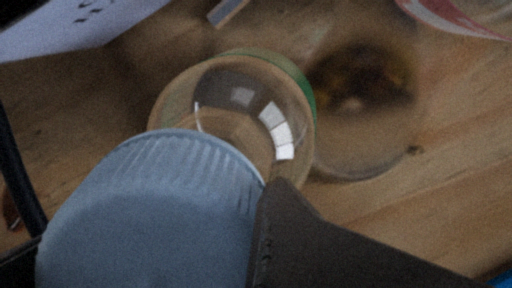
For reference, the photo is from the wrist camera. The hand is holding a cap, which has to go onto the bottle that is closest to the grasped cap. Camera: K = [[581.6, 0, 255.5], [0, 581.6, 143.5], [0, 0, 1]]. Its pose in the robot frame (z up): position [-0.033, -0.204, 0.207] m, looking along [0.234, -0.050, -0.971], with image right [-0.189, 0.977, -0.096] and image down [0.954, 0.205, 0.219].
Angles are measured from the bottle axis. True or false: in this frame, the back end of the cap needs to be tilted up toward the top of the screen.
True
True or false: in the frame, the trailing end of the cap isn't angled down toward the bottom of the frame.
False
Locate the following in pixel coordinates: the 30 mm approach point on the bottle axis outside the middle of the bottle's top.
(159, 248)
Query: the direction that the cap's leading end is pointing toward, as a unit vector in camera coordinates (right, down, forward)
[0.02, -0.28, 0.96]
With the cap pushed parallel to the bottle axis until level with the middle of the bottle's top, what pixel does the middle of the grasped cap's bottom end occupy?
(199, 188)
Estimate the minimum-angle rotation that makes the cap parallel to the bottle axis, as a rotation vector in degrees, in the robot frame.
[5, -2, 0]
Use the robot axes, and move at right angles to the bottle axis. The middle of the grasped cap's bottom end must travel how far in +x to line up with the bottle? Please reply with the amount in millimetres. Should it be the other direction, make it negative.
0.0
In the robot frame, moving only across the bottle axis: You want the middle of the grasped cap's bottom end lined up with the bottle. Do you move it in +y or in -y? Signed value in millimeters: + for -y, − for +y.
0.1
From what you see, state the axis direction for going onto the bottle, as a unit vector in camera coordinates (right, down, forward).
[0.10, -0.22, 0.97]
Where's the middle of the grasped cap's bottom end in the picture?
(178, 220)
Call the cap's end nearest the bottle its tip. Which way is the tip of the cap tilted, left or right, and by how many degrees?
Left, 4 degrees
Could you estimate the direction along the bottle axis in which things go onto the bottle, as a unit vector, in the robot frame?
[0.00, 0.00, -1.00]
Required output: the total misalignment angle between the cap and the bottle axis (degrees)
5°
